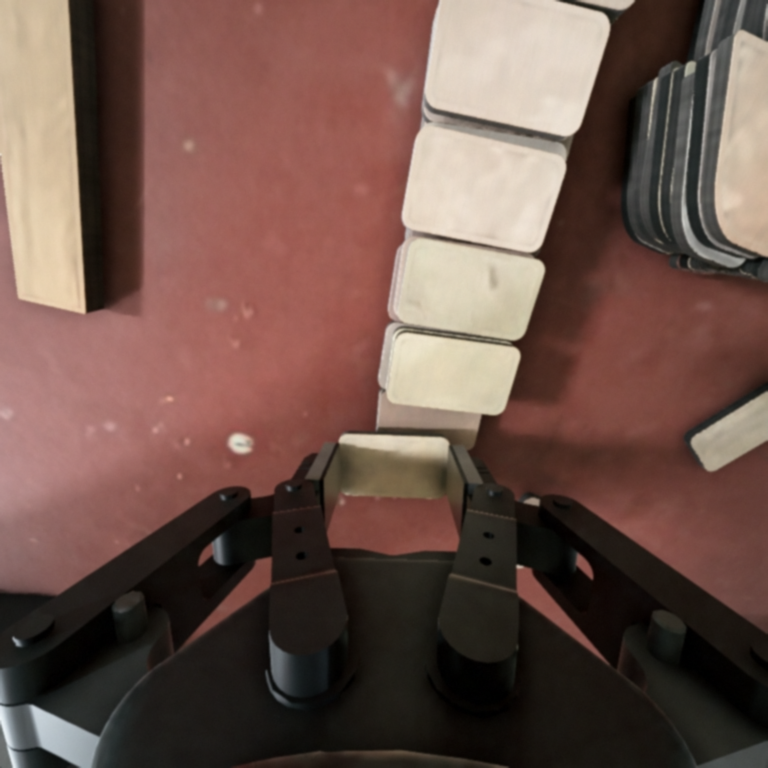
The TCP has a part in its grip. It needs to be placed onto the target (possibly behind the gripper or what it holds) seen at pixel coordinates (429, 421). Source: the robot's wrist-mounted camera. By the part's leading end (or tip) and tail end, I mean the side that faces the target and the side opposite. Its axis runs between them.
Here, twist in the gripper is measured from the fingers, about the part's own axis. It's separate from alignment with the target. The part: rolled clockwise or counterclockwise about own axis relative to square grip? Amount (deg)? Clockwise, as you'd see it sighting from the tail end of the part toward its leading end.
clockwise, 1 degree
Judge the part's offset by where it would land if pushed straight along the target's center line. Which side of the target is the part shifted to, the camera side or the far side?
The far side, 9.8 mm.
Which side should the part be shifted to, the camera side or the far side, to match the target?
The camera side, 9.8 mm.
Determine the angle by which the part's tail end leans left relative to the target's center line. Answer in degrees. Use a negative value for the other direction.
1
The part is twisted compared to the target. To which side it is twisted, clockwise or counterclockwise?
Counterclockwise
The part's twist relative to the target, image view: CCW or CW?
CCW
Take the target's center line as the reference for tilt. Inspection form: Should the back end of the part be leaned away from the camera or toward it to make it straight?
The back end should be leaned 11° away from the camera.
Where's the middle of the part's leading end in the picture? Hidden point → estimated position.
(393,462)
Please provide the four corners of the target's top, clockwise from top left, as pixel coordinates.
(381,388), (486,397), (473,452), (375,444)
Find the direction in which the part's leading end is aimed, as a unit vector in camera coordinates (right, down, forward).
[0.03, -0.19, 0.98]
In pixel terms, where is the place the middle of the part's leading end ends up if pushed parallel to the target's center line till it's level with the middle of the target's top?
(391,447)
